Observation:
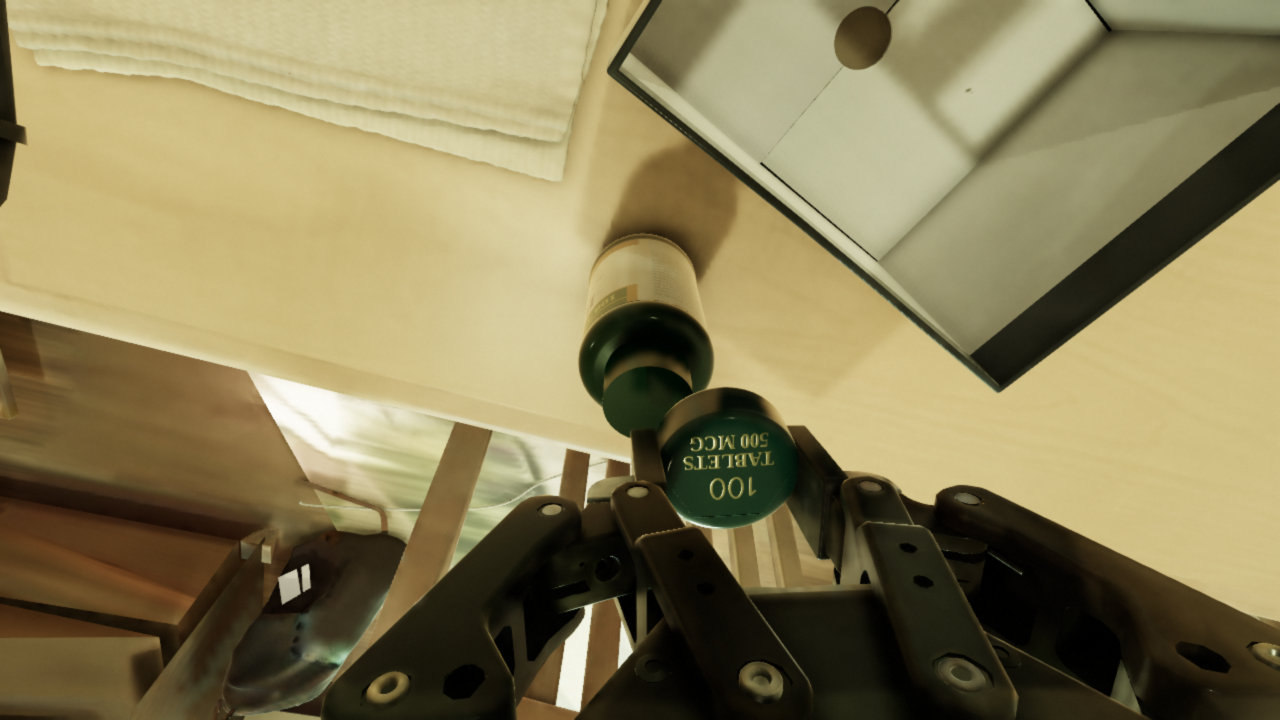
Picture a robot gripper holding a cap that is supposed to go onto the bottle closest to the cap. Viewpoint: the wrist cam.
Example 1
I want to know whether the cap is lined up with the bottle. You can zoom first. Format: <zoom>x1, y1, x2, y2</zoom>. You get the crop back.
<zoom>550, 230, 890, 570</zoom>
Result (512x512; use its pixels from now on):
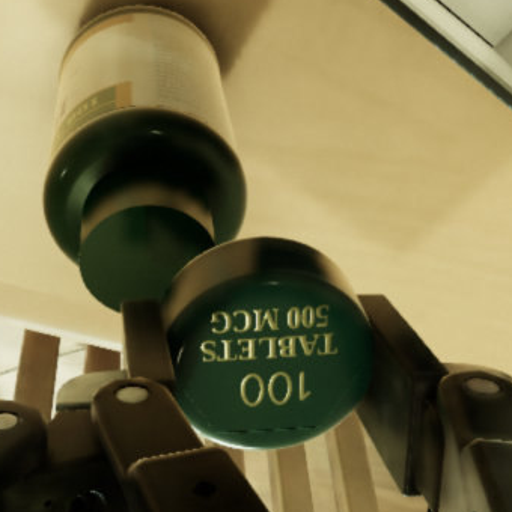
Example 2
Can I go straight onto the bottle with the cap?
Not yet. Tilt the cap's rear end 5° farther from the camera, pivoting on its leading end. Move the cap 20.6 mm left. Then slide it straight on.
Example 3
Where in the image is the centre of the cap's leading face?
(256, 322)
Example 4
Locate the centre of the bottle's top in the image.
(148, 263)
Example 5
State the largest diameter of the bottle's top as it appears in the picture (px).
139 px
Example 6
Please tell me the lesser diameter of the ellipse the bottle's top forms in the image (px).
112 px
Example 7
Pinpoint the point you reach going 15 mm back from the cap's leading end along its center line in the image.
(268, 370)
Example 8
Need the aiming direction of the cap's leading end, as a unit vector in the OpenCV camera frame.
[-0.01, -0.44, 0.90]
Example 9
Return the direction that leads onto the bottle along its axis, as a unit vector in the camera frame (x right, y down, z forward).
[-0.02, -0.53, 0.85]
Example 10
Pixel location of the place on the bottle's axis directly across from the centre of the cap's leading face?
(152, 335)
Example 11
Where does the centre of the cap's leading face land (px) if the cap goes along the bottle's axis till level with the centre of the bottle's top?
(241, 251)
